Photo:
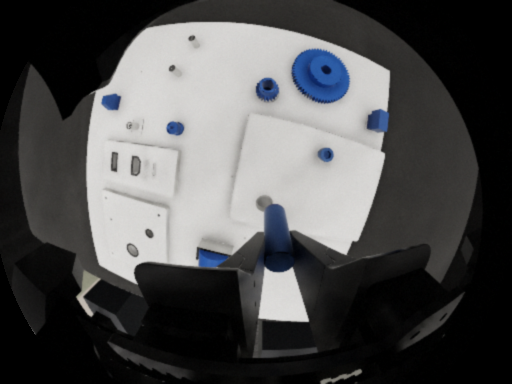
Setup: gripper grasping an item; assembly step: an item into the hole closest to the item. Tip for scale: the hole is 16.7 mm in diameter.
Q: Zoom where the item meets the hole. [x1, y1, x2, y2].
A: [210, 150, 330, 270]
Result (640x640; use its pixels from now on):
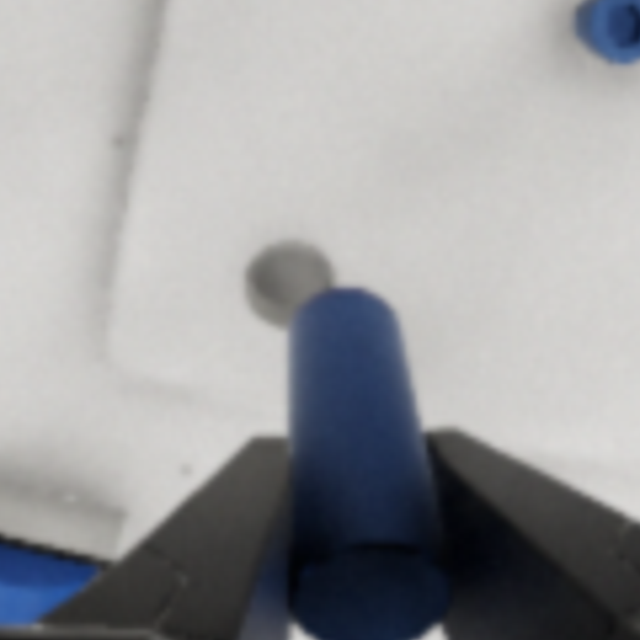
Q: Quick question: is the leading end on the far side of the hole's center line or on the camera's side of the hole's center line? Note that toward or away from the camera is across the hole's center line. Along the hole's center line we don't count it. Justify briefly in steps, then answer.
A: Leading end at [344, 336], hole at [290, 285]
Gap along the axis ≈ 42.6 mm
Pushed straight in, it lands at [326, 254]
Its miss has a component of 25.8 px towards the camera
Scale that way ≈ 5.3 px/mm
Offset = 25.8 / 5.3 = 4.9 mm
Final answer: camera's side
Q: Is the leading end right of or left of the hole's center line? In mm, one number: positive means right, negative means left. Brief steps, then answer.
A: Leading end at [344, 336], hole at [290, 285]
Gap along the axis ≈ 42.6 mm
Pushed straight in, it lands at [326, 254]
Its miss has a component of 40.1 px right
Scale that way ≈ 5.53 px/mm
Offset = 40.1 / 5.53 = 7.3 mm
Final answer: +7.3
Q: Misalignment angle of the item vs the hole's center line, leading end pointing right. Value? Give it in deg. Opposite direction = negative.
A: +2
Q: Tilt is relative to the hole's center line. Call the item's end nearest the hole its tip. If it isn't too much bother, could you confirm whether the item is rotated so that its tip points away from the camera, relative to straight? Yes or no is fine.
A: No
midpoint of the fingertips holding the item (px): [342, 475]
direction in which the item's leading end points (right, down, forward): [0.03, -0.42, 0.91]
